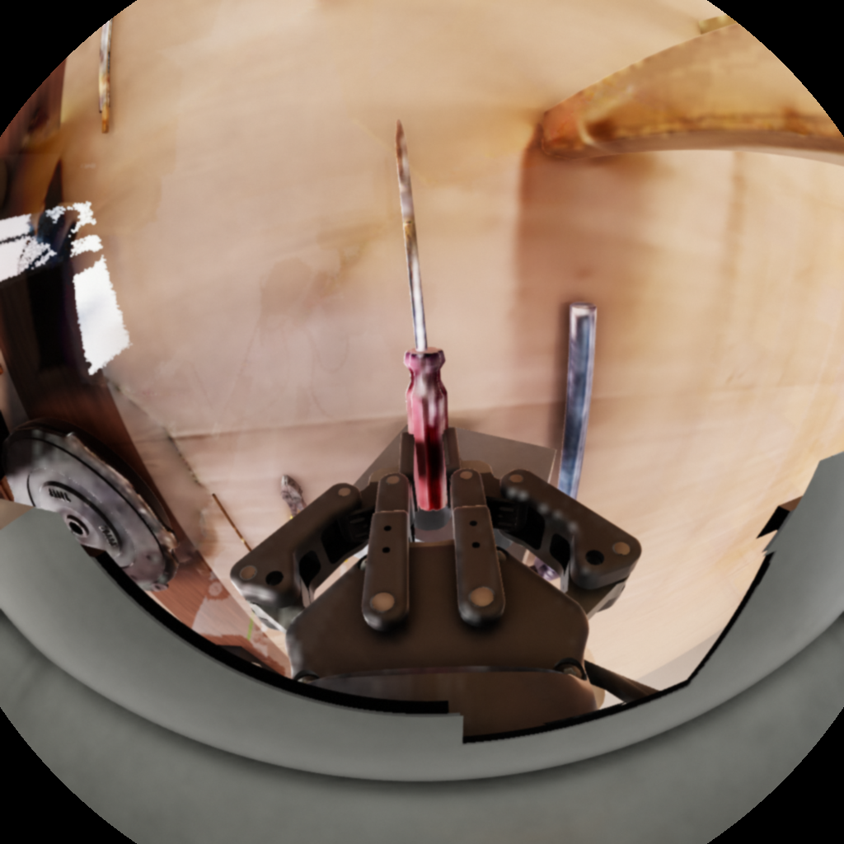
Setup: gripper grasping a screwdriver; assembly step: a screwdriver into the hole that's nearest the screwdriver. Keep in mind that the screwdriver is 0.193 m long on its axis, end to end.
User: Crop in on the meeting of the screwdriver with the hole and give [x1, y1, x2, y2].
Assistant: [340, 370, 530, 560]
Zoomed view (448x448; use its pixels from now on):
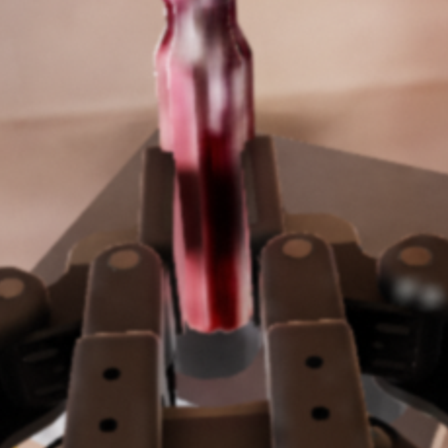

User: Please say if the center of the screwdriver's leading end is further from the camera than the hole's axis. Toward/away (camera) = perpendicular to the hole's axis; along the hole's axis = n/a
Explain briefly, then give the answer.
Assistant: Leading end at (217, 315), hole at (211, 341)
Gap along the axis ≈ 3.0 mm
Pushed straight in, it lands at (218, 323)
Its miss has a component of 17.0 px further from the camera
Scale that way ≈ 3.2 px/mm
Offset = 17.0 / 3.2 = 5.3 mm
=> yes

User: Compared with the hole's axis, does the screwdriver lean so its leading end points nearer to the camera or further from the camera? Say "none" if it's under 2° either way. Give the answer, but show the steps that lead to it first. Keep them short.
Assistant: Leading end at (217, 315)
50 mm back along its center line: (204, 117)
If it were straight, that would be at (203, 140)
The difference has a component of 27.3 px further from the camera
At about 2.86 px/mm, that's 27.3 / 2.86 = 9.5 mm
Its tail end leans asin(9.5 / 50) = 11° that way, so its leading end points nearer to the camera
=> nearer

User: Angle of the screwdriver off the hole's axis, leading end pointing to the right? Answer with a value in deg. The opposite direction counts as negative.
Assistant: -1
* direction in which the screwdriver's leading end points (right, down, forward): [0.07, 0.92, 0.39]
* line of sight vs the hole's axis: 41°
